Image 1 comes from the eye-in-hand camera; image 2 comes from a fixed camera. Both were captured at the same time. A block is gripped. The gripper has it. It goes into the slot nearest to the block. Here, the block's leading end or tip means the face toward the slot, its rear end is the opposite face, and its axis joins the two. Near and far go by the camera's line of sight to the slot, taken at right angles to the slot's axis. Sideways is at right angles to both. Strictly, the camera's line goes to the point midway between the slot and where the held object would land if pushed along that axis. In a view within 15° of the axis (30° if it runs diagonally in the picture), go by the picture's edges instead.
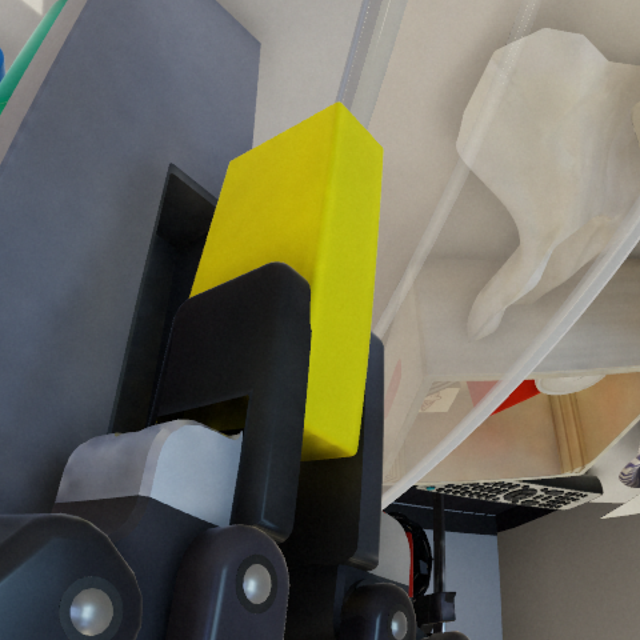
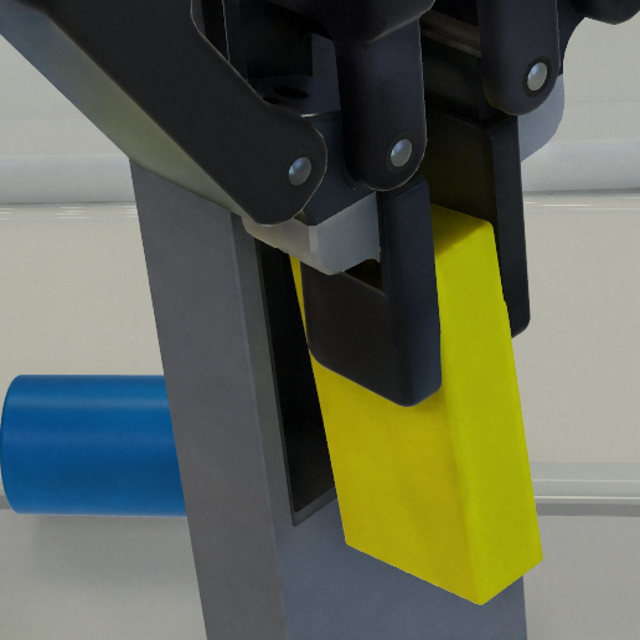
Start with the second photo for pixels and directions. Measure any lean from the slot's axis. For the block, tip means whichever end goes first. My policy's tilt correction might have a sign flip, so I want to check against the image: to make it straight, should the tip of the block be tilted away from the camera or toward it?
The tip should be tilted toward the camera.

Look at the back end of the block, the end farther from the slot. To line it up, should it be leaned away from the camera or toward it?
Away

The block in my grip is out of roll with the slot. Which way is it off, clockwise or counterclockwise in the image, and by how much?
Clockwise, by 2°.

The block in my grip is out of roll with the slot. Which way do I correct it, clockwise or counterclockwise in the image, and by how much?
Counterclockwise, by 2°.

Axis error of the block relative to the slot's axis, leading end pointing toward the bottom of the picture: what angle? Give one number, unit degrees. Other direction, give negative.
5

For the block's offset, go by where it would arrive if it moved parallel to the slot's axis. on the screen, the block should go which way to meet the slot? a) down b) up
b

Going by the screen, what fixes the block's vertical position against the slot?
Bring it higher
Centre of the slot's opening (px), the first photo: [180, 317]
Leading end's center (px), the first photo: [221, 301]
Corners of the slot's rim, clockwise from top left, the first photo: [168, 170], [231, 219], [196, 497], [105, 459]
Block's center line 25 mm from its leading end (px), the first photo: [332, 261]
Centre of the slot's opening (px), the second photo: [317, 330]
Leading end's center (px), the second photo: [346, 365]
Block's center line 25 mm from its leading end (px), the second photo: [467, 413]
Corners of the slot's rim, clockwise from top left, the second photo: [251, 190], [342, 133], [377, 455], [294, 514]
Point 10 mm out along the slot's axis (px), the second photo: [364, 355]
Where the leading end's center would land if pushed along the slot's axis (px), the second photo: [309, 345]
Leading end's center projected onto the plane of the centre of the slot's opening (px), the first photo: [190, 315]
